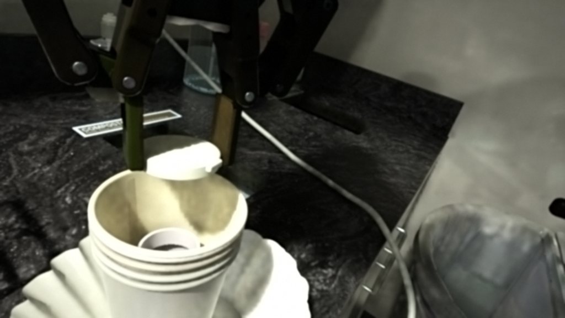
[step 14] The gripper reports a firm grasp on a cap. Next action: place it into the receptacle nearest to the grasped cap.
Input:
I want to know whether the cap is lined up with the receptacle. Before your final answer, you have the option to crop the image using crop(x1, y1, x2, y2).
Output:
crop(20, 18, 320, 318)
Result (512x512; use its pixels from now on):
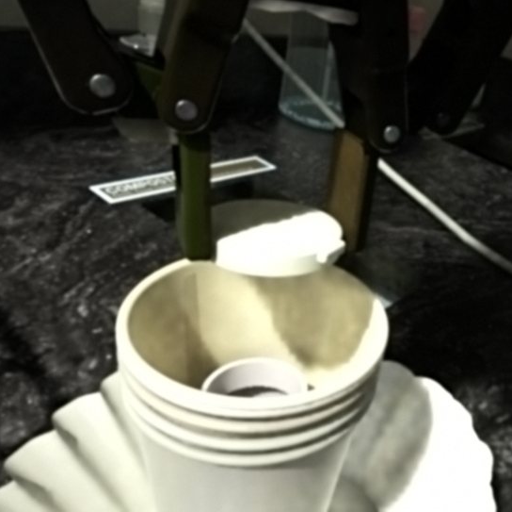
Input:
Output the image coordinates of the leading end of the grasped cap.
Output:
(270, 245)
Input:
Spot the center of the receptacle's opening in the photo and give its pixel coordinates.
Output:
(262, 313)
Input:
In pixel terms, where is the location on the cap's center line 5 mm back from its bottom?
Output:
(272, 231)
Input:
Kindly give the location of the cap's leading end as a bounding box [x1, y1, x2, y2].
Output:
[196, 219, 339, 277]
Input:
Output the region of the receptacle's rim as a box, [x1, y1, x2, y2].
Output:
[128, 252, 378, 398]
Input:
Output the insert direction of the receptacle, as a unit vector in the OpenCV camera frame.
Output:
[-0.23, 0.86, 0.45]
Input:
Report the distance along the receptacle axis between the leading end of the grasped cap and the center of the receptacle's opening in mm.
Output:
26.3 mm
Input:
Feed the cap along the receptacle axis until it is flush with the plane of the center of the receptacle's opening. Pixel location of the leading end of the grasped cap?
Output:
(264, 312)
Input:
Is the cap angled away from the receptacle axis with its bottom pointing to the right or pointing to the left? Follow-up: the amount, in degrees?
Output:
Right, 1°
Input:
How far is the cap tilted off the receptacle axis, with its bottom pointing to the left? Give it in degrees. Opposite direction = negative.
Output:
-1
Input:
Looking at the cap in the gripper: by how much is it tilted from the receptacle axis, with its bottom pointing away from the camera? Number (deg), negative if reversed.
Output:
-6
